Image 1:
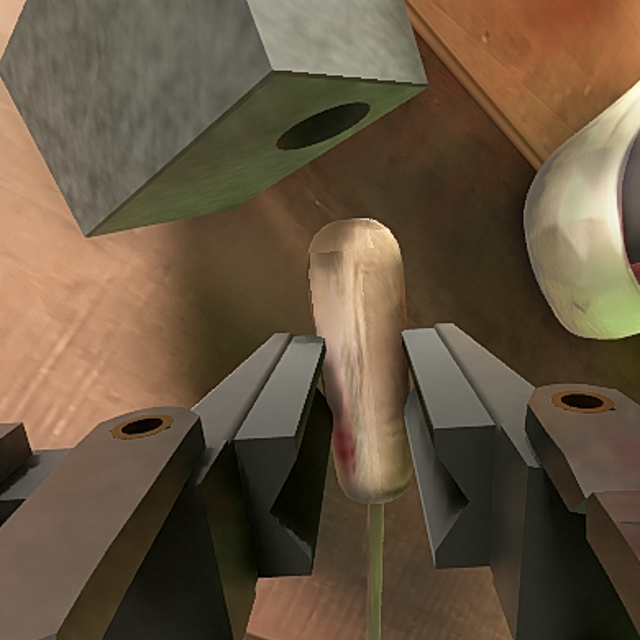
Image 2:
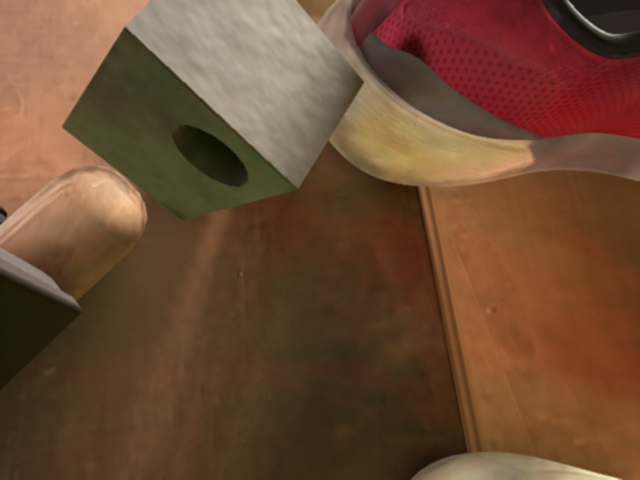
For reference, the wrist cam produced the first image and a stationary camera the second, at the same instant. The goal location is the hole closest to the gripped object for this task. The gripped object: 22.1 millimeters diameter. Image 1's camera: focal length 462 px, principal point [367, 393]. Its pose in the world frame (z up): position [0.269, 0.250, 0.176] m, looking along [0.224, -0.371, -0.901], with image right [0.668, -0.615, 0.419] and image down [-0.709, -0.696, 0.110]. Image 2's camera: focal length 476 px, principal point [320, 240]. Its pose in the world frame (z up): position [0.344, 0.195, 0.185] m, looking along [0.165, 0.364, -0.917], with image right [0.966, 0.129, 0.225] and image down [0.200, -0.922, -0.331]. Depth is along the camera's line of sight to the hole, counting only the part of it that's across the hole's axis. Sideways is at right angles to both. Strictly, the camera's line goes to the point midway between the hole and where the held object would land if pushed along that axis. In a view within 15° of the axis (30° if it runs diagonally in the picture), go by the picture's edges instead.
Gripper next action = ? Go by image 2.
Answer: Swing the gripped object's rear end 9 deg to the right and 13 deg nearer to the camera, pivoting on its leading end. Move the gripped object 11.7 mm to the right and 10.0 mm further from the camera. Then push it straight in.
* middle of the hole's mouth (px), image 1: [323, 127]
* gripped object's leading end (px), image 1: [350, 219]
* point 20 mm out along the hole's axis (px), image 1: [353, 211]
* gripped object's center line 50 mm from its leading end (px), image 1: [370, 426]
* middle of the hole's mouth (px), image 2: [210, 157]
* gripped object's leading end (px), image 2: [128, 183]
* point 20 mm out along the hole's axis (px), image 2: [168, 213]
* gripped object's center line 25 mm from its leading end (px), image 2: [42, 261]
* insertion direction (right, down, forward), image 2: [0.45, -0.80, 0.40]
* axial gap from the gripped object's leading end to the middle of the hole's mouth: 22.6 mm
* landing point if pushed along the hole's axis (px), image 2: [183, 116]
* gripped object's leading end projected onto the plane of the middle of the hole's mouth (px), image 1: [310, 111]
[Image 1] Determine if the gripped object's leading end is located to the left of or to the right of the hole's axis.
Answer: left
